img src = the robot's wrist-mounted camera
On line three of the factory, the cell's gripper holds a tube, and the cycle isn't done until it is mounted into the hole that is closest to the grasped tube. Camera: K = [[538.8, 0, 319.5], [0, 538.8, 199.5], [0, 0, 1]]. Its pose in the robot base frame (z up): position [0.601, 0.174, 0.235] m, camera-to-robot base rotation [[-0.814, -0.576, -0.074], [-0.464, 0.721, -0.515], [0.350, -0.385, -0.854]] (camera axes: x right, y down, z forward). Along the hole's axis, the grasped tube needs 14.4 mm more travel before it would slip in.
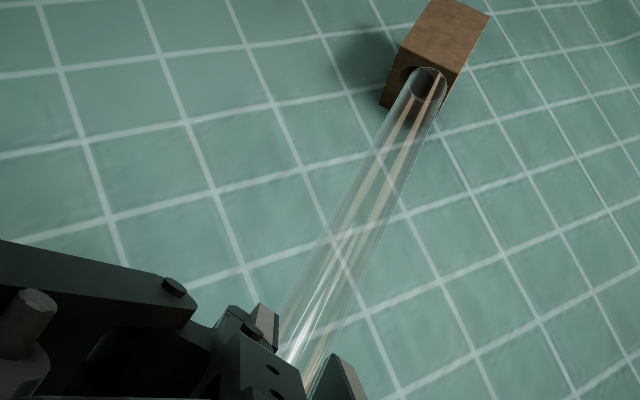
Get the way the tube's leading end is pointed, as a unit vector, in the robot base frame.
[0.00, -0.97, -0.23]
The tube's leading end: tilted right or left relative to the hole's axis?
Left
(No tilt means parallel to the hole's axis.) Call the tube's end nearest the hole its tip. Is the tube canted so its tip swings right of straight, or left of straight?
Left
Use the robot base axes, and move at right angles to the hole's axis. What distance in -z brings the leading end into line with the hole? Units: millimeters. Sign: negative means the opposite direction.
+16.0
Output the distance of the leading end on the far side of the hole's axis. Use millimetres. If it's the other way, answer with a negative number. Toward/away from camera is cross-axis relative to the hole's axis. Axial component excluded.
-15.4
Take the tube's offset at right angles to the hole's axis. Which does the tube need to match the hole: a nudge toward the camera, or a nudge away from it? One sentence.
It needs a nudge away from the camera.
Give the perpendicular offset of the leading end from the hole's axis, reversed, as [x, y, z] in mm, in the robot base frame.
[2.9, 0.0, -16.0]
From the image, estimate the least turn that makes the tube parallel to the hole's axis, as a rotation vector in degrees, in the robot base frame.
[-13, 0, 0]
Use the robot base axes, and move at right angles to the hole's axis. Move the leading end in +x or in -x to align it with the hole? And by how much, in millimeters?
+x, 2.9 mm
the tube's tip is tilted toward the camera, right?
no
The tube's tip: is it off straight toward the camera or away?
Away, by 13°.
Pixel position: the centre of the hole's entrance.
(417, 82)
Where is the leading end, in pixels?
(427, 85)
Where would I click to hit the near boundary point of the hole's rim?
(424, 69)
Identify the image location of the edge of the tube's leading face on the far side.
(418, 100)
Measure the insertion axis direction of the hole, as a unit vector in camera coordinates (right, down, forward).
[0.46, -0.72, 0.52]
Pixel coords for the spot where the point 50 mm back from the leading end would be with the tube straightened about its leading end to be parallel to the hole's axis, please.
(387, 152)
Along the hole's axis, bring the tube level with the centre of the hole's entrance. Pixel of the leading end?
(437, 67)
